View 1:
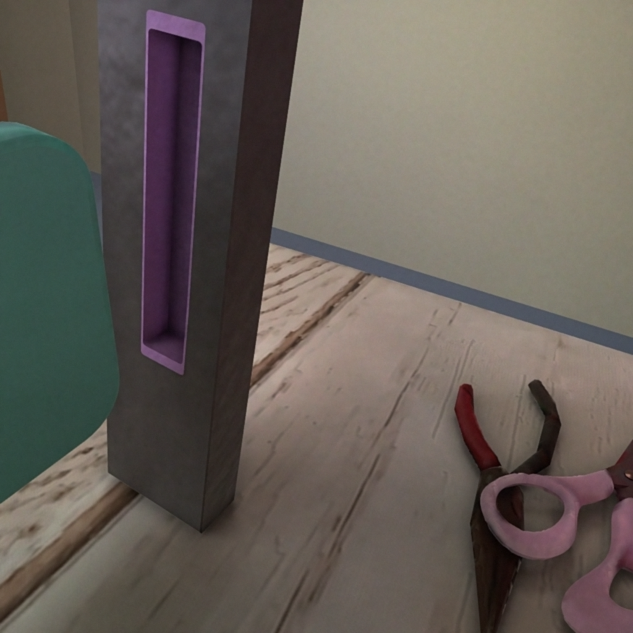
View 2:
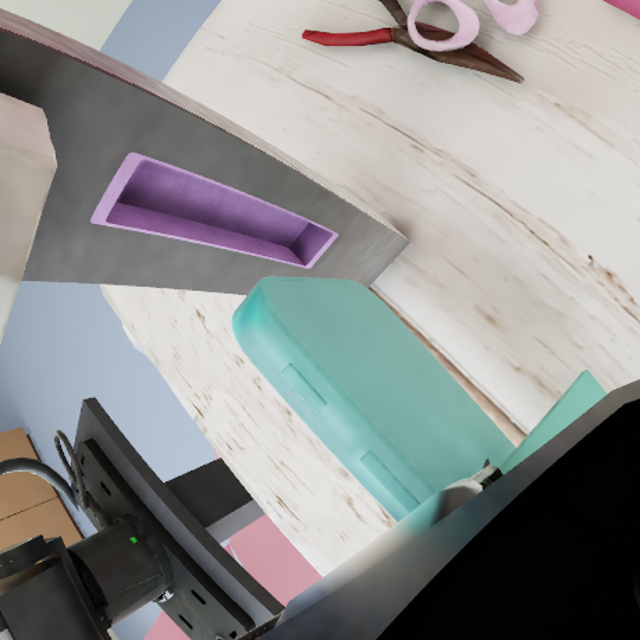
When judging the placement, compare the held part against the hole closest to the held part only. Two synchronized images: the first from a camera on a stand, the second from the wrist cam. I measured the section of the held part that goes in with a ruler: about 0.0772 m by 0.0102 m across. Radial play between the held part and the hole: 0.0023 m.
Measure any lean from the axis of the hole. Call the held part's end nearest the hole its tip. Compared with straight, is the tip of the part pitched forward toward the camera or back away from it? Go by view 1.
The tip is pitched forward toward the camera.
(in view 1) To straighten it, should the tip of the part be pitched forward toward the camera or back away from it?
The tip should be pitched back away from the camera.
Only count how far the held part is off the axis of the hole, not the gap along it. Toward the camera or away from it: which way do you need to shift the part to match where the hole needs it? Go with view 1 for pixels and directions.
Toward
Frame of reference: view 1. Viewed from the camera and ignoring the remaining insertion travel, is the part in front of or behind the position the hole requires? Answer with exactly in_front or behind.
behind
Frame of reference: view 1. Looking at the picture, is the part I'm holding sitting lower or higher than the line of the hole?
lower
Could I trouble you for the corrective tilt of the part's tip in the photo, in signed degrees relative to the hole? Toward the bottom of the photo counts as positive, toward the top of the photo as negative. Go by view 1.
+4.3°
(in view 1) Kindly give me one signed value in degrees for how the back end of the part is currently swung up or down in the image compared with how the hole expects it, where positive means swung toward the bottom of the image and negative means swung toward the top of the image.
+4.3°
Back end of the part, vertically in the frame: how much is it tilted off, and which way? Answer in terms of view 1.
4.3°, down
